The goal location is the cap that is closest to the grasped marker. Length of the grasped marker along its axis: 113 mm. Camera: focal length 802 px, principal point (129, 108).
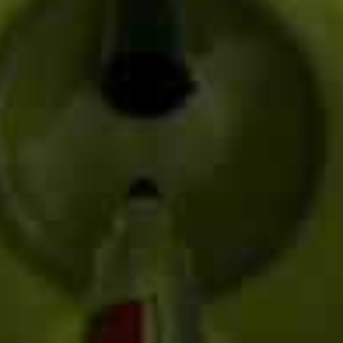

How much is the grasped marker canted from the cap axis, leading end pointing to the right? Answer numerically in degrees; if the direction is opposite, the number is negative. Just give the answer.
0
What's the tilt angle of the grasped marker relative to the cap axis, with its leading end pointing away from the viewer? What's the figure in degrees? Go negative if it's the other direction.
0
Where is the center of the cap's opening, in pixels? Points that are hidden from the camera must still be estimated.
(145, 84)
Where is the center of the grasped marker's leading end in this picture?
(143, 183)
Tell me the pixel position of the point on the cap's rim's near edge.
(145, 51)
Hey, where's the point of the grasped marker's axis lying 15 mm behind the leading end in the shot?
(142, 252)
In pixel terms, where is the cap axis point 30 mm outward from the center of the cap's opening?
(144, 199)
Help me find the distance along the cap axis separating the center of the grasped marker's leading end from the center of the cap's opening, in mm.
25 mm
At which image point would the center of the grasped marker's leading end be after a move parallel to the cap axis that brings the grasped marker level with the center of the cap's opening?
(144, 92)
